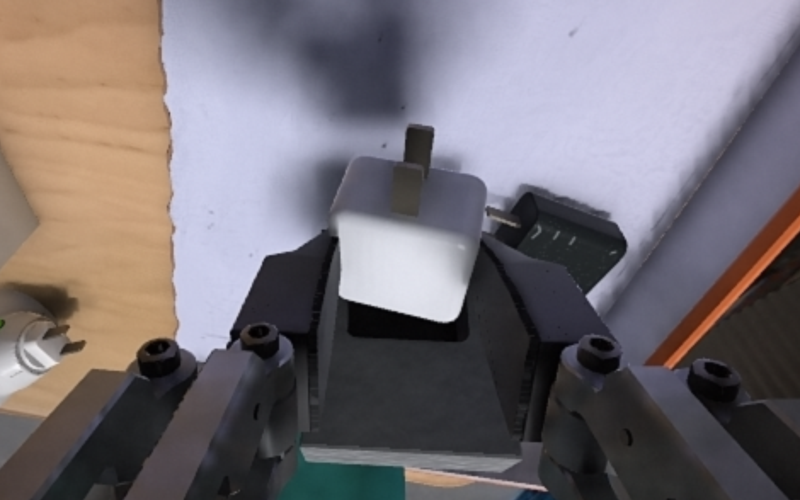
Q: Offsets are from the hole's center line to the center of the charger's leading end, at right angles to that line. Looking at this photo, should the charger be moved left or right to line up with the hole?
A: It should be moved right.

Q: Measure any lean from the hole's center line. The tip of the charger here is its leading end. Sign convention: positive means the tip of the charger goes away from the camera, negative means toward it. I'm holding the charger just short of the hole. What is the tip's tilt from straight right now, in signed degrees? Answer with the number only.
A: -5

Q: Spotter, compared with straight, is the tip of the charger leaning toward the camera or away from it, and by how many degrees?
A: Toward the camera, 5°

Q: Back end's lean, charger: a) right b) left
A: b

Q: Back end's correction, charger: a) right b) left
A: a

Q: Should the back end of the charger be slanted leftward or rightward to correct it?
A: It should be slanted rightward.

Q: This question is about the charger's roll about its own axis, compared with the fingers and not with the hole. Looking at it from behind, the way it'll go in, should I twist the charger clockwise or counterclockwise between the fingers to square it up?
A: counterclockwise

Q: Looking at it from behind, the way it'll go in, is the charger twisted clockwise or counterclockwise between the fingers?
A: clockwise

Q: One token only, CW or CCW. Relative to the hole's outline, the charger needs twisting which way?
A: CCW

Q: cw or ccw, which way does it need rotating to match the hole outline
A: ccw

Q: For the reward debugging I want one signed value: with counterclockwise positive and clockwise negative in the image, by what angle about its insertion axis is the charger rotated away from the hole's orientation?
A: -13°
